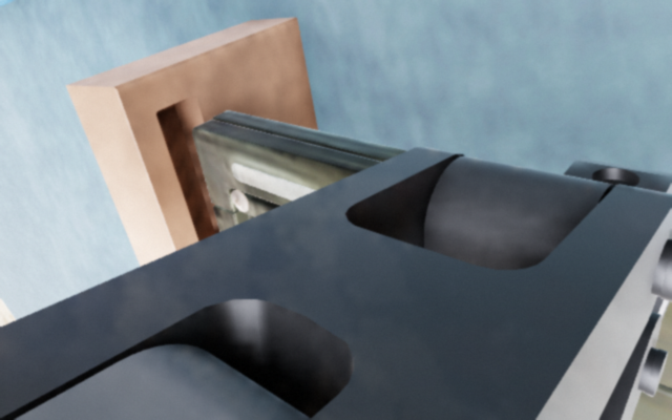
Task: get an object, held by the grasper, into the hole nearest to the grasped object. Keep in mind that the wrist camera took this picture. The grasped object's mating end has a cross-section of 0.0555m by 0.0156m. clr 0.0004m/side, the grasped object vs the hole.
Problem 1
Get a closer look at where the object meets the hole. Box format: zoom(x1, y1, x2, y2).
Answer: zoom(0, 30, 320, 350)
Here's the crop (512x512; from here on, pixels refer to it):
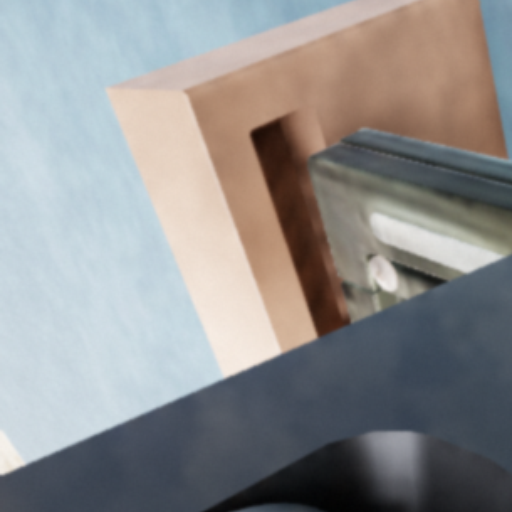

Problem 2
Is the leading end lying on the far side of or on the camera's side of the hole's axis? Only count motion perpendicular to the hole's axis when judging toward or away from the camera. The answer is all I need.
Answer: Far side

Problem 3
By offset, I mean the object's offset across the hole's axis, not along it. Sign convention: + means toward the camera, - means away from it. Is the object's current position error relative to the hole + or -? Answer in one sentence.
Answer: The error is -.

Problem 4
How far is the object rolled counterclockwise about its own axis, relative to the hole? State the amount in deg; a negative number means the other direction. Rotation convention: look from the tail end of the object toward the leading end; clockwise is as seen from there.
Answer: 1

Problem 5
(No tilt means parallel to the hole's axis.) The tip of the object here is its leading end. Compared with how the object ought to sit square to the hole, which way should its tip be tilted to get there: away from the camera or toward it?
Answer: Toward it

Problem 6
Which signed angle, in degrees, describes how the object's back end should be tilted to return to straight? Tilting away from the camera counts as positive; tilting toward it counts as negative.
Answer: +4°

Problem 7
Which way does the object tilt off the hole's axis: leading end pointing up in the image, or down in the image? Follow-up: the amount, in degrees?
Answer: Up, 7 deg

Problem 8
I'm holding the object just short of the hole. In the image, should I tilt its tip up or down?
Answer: Down

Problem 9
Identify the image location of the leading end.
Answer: [366, 262]

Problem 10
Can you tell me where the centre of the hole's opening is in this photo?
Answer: [323, 247]

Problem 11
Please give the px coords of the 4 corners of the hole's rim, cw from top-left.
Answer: [248, 131], [313, 102], [382, 339], [332, 379]

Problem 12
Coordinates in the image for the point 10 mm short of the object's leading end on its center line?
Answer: [397, 274]

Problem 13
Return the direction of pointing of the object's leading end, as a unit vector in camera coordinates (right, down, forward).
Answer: [-0.76, -0.26, 0.60]

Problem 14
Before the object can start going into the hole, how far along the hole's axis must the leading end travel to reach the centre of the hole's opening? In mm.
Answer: 5.3 mm

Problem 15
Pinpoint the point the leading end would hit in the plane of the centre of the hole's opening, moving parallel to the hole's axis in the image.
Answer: [348, 259]
